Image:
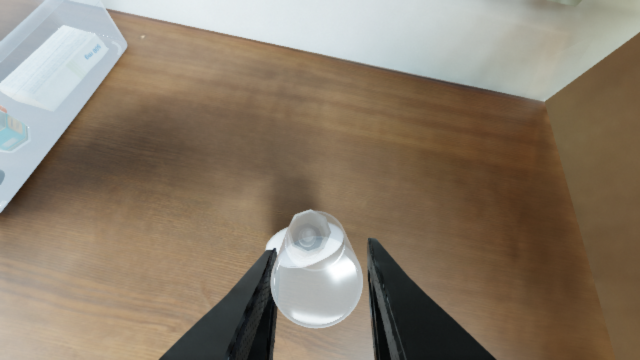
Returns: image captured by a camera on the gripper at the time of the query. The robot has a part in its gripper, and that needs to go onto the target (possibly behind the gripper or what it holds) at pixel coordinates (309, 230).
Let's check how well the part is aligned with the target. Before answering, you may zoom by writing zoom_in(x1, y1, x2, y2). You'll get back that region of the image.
zoom_in(190, 100, 400, 310)
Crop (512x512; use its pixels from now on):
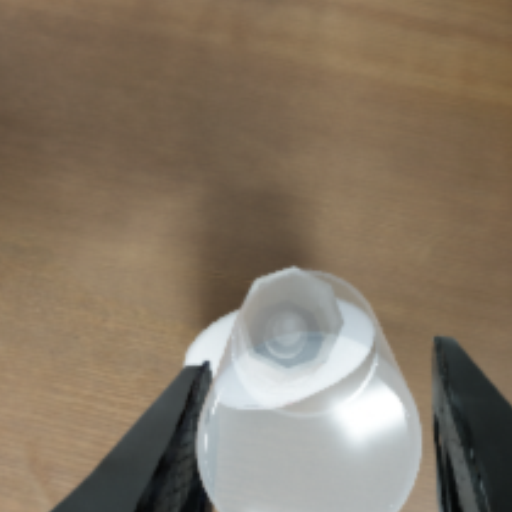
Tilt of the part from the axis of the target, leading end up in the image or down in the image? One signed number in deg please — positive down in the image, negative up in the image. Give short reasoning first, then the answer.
Leading end at (306, 344)
30 mm back along its center line: (307, 399)
If it were straight, that would be at (320, 319)
The difference has a component of 78.4 px down in the image
At about 6.44 px/mm, that's 78.4 / 6.44 = 12.2 mm
Its rear end leans asin(12.2 / 30) = 24° that way, so its leading end points up in the image
=> -24
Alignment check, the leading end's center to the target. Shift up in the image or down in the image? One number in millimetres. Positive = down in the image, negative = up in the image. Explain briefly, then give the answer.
Leading end at (306, 344), target at (290, 319)
Gap along the axis ≈ 15.6 mm
Pushed straight on, it lands at (300, 353)
Its miss has a component of 33.8 px down in the image
Scale that way ≈ 4.25 px/mm
Offset = 33.8 / 4.25 = 8.0 mm
=> -8.0
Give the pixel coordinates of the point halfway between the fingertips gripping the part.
(315, 395)
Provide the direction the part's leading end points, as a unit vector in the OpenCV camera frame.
[-0.03, -0.03, 1.00]
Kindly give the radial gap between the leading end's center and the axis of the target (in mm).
8.3 mm
